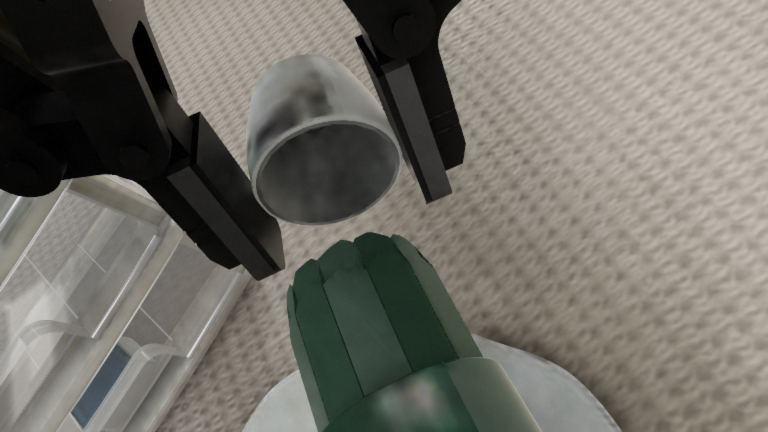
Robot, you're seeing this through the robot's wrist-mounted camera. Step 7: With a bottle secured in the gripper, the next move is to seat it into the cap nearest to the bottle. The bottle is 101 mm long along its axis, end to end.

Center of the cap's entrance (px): (330, 177)
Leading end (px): (353, 277)
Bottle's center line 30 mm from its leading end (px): (407, 405)
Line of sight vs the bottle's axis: 58°
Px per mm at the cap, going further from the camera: 2.7
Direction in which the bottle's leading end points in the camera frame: [-0.37, -0.71, 0.60]
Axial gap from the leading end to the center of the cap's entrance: 29.7 mm
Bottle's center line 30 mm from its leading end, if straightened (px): (394, 411)
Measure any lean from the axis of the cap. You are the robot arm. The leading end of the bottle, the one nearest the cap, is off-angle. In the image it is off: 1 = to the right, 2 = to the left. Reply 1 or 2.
2
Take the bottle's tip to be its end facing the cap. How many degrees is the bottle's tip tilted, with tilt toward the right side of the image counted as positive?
-5°
